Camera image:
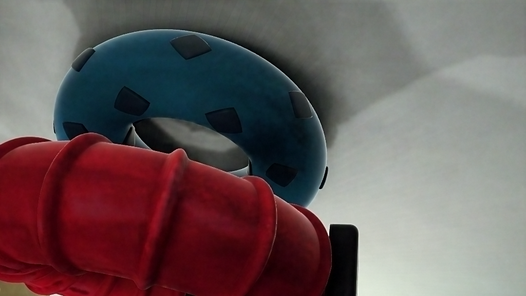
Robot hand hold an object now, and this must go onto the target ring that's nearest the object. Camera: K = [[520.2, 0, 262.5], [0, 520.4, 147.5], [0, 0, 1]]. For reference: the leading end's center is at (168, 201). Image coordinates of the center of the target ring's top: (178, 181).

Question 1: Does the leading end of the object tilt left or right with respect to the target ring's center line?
Left
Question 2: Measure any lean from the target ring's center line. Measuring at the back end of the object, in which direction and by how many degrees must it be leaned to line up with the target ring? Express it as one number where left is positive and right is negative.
+3.2°
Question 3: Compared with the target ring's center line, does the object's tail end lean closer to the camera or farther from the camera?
Farther
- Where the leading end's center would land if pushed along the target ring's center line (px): (190, 136)
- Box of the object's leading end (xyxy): [16, 126, 315, 247]
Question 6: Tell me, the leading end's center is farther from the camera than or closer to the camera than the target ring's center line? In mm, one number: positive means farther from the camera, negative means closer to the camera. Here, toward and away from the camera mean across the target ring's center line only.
-25.5
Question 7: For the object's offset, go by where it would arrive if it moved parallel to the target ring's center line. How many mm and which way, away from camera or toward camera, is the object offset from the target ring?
25.5 mm toward the camera.
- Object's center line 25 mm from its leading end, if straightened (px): (139, 285)
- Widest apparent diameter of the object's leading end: 311 px
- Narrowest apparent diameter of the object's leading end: 94 px
